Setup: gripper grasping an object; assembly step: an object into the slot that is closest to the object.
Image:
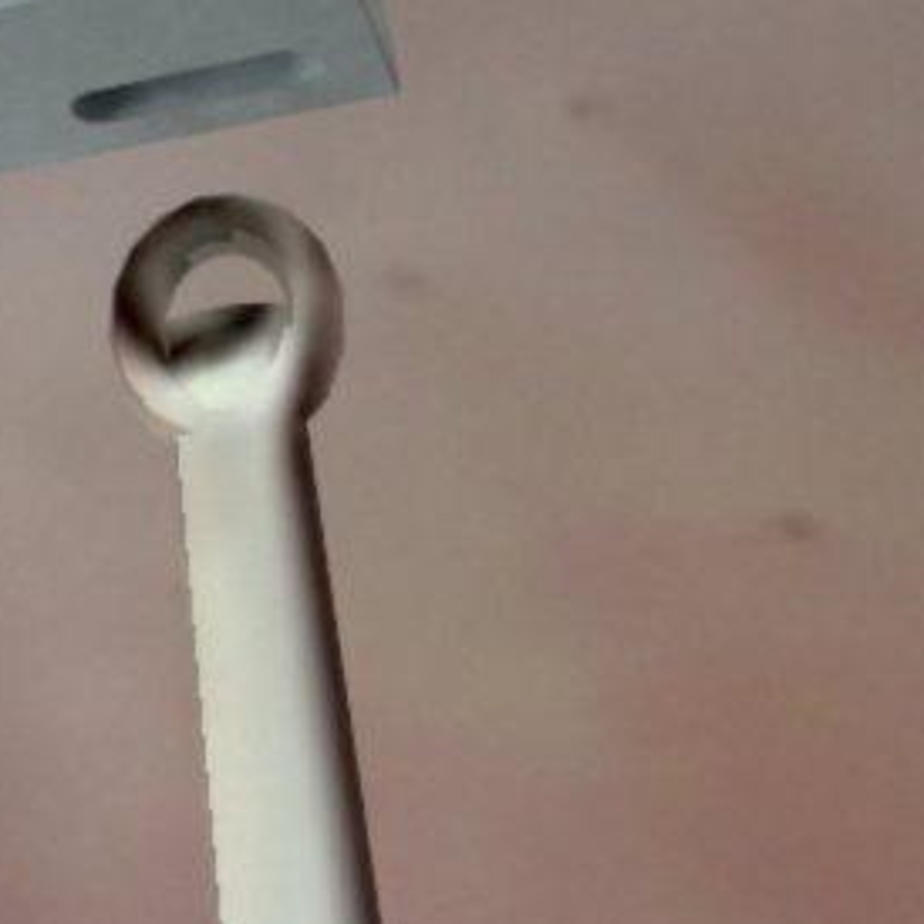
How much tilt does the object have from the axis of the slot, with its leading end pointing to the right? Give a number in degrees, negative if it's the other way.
0
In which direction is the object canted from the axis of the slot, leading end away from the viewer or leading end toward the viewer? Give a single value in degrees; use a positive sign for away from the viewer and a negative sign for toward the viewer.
7
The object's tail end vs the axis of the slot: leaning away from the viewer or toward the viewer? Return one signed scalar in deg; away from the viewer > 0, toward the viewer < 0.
-7
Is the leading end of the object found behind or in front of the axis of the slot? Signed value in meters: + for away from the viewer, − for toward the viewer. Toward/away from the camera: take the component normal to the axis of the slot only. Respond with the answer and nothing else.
0.0073
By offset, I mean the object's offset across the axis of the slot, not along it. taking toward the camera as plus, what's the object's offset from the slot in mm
-7.3 mm
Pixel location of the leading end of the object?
(206, 193)
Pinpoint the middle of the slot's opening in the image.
(194, 88)
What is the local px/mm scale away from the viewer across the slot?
3.6
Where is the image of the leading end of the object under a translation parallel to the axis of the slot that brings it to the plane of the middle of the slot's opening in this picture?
(197, 113)
